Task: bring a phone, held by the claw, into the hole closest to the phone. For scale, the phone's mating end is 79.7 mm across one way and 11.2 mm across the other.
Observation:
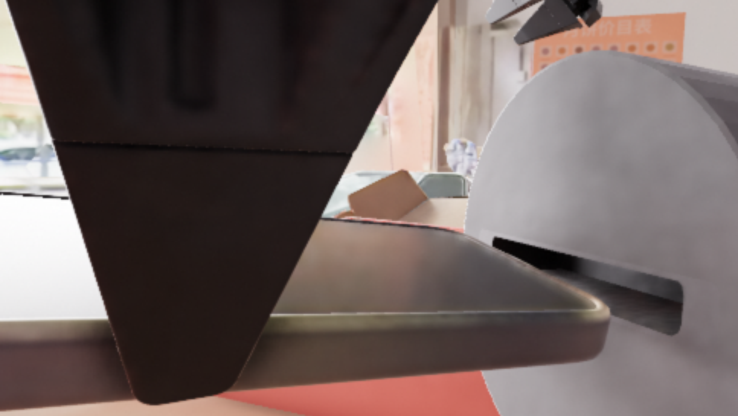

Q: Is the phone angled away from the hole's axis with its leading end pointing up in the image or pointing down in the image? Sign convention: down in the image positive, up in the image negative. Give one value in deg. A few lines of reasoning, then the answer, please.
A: Leading end at (522, 279)
50 mm back along its center line: (341, 275)
If it were straight, that would be at (337, 295)
The difference has a component of 19.5 px up in the image
At about 4.54 px/mm, that's 19.5 / 4.54 = 4.3 mm
Its rear end leans asin(4.3 / 50) = 5° that way, so its leading end points down in the image
Answer: 5

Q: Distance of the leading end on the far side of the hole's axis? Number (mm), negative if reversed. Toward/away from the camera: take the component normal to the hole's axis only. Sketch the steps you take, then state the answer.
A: Leading end at (522, 279), hole at (566, 276)
Gap along the axis ≈ 15.6 mm
Pushed straight in, it lands at (567, 275)
Its miss has a component of 1.4 px toward the camera
Scale that way ≈ 2.22 px/mm
Offset = 1.4 / 2.22 = 0.6 mm
Answer: -0.6

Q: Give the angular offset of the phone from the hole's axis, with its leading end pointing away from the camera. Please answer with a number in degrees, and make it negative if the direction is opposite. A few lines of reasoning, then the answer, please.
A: Leading end at (522, 279)
50 mm back along its center line: (341, 275)
If it were straight, that would be at (337, 295)
The difference has a component of 3.4 px toward the camera
At about 1.29 px/mm, that's 3.4 / 1.29 = 2.6 mm
Its rear end leans asin(2.6 / 50) = 3° that way, so its leading end points away from the camera
Answer: 3

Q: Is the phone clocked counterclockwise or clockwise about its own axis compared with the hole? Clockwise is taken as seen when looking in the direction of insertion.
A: Clockwise
